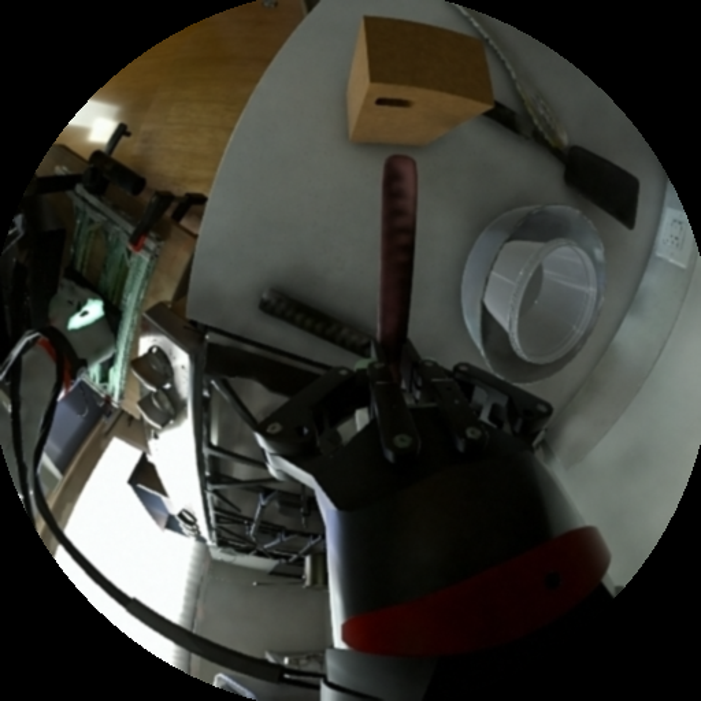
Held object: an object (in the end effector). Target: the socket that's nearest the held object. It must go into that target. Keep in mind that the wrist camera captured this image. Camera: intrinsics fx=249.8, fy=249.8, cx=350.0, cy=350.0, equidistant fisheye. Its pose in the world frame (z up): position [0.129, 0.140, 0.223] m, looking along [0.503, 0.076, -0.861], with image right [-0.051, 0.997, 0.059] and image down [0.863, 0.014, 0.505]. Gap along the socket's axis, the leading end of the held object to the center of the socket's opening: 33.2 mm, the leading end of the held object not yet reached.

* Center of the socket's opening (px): (395, 102)
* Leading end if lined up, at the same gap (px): (398, 155)
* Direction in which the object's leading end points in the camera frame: [-0.03, -0.82, -0.57]
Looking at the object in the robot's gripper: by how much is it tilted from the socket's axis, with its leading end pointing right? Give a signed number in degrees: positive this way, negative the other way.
1
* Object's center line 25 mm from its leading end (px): (399, 199)
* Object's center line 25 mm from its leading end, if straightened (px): (400, 199)
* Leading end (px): (399, 155)
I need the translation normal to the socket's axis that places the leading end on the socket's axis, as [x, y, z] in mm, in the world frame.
[0.0, -0.5, 0.1]
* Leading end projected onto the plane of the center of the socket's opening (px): (395, 102)
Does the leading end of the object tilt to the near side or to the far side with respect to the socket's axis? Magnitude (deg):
Near side, 4°
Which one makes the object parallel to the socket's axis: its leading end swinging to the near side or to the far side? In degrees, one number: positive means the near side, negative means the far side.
-4
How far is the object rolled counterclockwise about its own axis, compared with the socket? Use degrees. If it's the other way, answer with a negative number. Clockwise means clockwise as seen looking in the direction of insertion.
2
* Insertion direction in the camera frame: [-0.05, -0.86, -0.51]
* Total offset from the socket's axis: 0.5 mm
